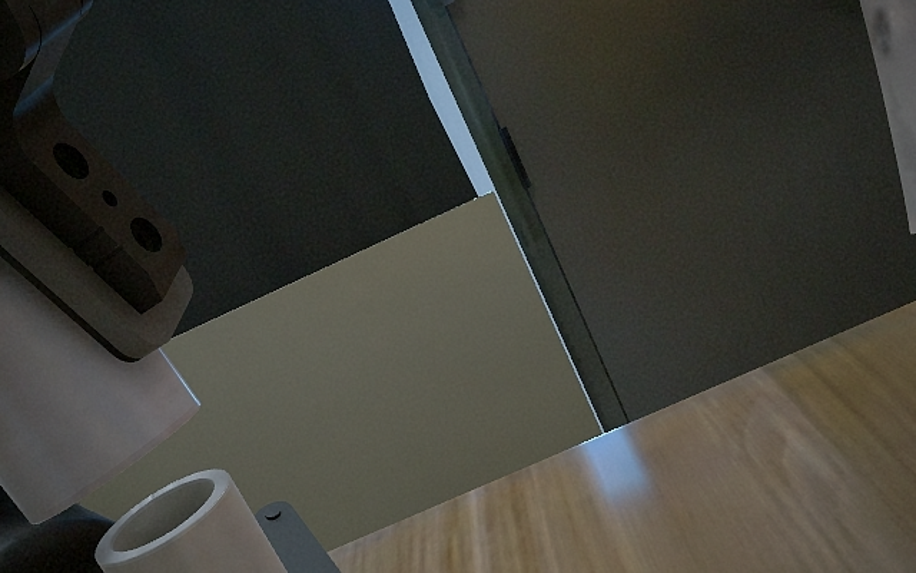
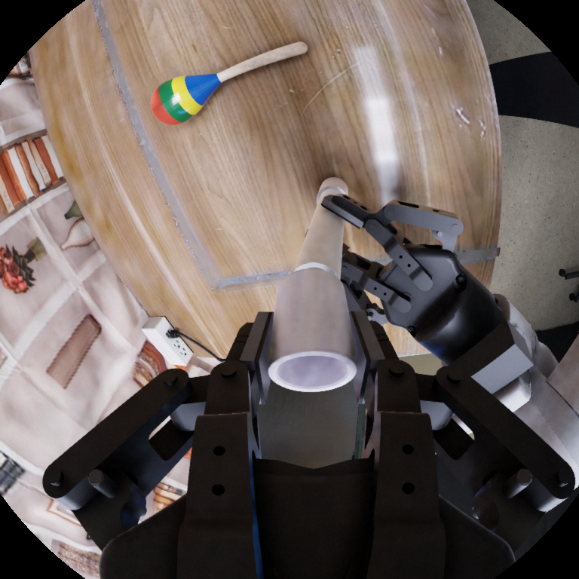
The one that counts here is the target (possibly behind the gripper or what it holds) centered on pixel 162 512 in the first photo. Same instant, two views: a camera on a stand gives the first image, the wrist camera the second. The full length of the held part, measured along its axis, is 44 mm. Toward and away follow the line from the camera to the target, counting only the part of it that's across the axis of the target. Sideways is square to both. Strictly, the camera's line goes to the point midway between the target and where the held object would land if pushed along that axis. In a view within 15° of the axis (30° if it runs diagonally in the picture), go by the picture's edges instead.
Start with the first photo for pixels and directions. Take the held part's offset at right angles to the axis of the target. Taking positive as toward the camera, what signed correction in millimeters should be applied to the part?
-2.4 mm
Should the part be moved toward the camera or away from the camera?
away from the camera
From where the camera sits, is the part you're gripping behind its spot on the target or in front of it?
In front
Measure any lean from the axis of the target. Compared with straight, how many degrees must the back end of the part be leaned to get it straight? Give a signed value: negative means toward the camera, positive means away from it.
-10°
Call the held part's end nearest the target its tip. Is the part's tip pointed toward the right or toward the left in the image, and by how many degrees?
Toward the right, 5°
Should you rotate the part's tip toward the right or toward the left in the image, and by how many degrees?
Toward the left, 5°
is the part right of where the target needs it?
no
